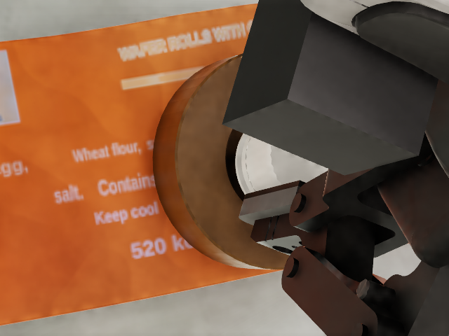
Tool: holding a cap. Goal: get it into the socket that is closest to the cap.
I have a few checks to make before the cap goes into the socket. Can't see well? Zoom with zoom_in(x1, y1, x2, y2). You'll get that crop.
zoom_in(180, 50, 410, 280)
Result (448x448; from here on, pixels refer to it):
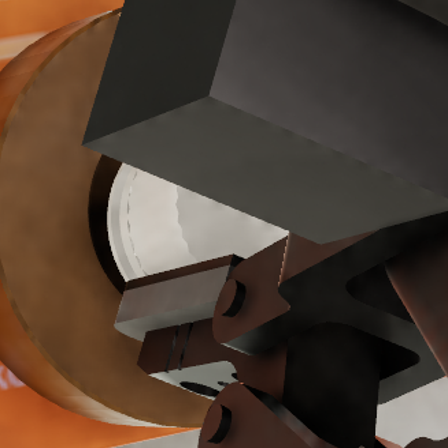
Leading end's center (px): [204, 223]
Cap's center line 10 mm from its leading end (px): [234, 213]
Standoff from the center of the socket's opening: 2.2 mm
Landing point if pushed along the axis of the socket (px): [198, 224]
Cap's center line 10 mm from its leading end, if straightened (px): [232, 220]
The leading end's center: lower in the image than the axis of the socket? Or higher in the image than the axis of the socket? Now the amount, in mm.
Lower, 1.9 mm
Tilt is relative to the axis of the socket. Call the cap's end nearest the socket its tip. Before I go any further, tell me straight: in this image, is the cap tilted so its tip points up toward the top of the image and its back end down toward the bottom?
No
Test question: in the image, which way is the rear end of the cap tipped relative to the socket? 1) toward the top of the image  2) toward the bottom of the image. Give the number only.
1
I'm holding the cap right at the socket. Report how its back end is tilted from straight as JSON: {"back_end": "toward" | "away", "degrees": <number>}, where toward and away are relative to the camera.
{"back_end": "away", "degrees": 2.2}
